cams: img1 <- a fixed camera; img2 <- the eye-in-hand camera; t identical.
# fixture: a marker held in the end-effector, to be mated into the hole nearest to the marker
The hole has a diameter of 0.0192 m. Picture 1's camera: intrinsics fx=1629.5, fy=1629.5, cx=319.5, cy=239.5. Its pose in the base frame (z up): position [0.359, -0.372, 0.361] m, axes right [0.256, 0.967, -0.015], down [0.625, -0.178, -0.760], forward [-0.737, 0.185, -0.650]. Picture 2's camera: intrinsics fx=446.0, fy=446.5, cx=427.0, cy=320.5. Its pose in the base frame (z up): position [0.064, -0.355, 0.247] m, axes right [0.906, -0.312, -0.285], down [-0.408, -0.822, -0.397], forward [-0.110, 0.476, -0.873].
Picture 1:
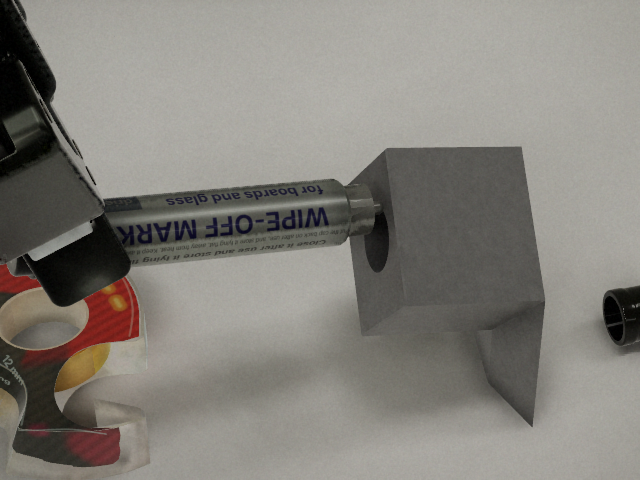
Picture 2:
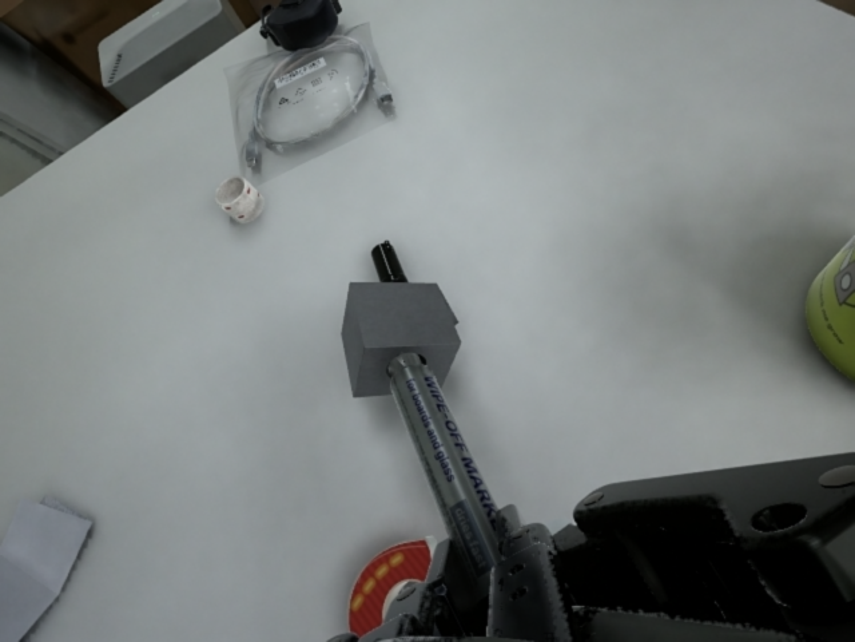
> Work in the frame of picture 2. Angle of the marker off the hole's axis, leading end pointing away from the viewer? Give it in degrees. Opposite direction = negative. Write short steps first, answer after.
Leading end at (400,353)
50 mm back along its center line: (443,453)
If it were straight, that would be at (430,458)
The difference has a component of 1.1 px toward the viewer
At about 1.17 px/mm, that's 1.1 / 1.17 = 0.9 mm
Its rear end leans asin(0.9 / 50) = 1° that way, so its leading end points away from the viewer
So: +1
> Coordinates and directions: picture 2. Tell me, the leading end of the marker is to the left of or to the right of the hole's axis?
left
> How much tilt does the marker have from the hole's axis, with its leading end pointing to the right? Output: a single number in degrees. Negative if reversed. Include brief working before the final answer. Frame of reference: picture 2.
Leading end at (400,353)
50 mm back along its center line: (443,453)
If it were straight, that would be at (430,458)
The difference has a component of 13.7 px to the right
At about 2.75 px/mm, that's 13.7 / 2.75 = 5.0 mm
Its rear end leans asin(5.0 / 50) = 6° that way, so its leading end points to the left
So: -6
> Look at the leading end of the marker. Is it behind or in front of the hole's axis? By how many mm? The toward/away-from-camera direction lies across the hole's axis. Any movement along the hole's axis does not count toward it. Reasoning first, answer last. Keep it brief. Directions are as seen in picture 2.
Picture 2: leading end at (400,353), hole at (406,367)
Picture 1: leading end at (383,206), hole at (376,238)
Let g be the gap along the axis, d the offset away from picture 2's camera, and s the offset to the right in picture 2
s ≈ -1.1 mm
In picture 2 it looks -6.3 mm out along the axis: 0.81 g + 0.58 d = -6.3
In picture 1 it looks -8.7 mm across the axis (down is positive): 0.61 d + 0.79 s = -8.7
Solving: g = 1.4 mm, d = -12.8 mm
So: in front, 12.8 mm
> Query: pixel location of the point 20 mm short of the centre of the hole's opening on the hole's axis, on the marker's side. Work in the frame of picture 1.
(309,240)
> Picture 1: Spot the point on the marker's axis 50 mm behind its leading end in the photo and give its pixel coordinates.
(213,223)
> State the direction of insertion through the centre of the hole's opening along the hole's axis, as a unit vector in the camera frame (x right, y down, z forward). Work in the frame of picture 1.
[0.94, -0.03, 0.33]
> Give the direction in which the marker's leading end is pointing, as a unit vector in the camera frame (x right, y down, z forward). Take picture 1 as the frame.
[0.91, -0.10, 0.40]
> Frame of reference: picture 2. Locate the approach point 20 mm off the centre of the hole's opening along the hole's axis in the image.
(417,403)
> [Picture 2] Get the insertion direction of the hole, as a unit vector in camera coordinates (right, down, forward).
[-0.26, -0.72, 0.65]
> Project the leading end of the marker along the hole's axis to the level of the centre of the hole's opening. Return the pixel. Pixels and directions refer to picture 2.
(399,351)
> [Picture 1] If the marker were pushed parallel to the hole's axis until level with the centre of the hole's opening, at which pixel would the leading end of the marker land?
(388,206)
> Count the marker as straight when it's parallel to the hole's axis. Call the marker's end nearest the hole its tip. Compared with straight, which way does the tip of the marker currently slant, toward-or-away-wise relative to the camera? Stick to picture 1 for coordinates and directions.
Away from the camera
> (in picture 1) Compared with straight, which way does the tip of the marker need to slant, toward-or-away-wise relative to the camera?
Toward the camera
